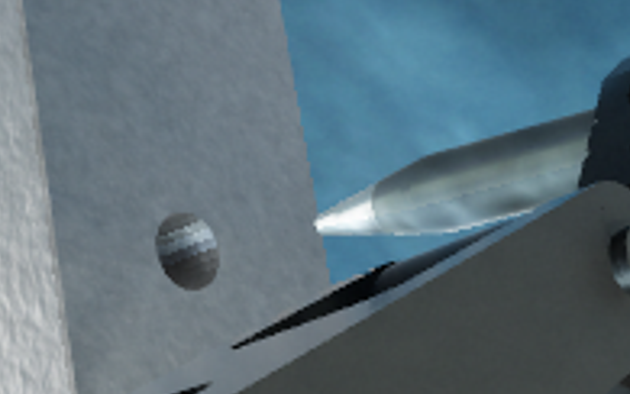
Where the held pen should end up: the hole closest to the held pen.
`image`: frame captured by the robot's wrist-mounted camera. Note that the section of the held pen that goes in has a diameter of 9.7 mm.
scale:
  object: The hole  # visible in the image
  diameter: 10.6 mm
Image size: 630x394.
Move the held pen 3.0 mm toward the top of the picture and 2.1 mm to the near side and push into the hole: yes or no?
No. Swing the held pen's back end 4° toward the top of the picture and 8° to the far side, pivoting on its leading end. Then make that move, and slide it straight in.
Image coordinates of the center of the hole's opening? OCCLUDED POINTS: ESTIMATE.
(188, 251)
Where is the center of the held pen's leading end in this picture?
(324, 224)
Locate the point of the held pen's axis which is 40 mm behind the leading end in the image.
(563, 159)
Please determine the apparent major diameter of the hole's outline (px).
81 px
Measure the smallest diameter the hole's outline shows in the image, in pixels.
60 px
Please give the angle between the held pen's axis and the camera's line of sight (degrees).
43°
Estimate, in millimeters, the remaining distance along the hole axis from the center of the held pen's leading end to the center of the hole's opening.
20.6 mm
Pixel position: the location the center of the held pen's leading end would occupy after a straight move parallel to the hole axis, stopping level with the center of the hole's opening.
(207, 268)
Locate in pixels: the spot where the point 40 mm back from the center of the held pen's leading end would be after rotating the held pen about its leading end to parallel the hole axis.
(579, 127)
